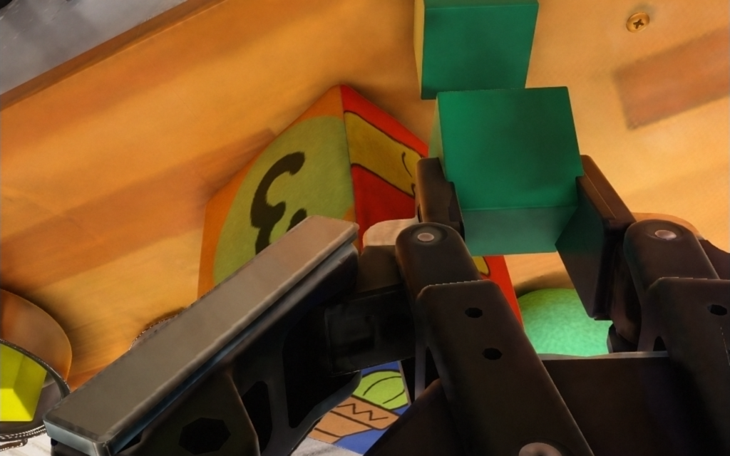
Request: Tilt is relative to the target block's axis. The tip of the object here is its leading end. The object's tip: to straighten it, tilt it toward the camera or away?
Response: Away, by 20°.
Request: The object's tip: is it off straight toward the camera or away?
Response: Toward, by 20°.
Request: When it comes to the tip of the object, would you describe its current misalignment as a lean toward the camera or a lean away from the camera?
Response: Toward
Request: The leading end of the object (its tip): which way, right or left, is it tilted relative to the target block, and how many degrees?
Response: Right, 5°
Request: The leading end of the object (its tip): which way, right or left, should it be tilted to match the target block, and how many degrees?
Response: Left, 5°
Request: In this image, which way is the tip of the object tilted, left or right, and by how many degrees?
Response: Right, 5 degrees
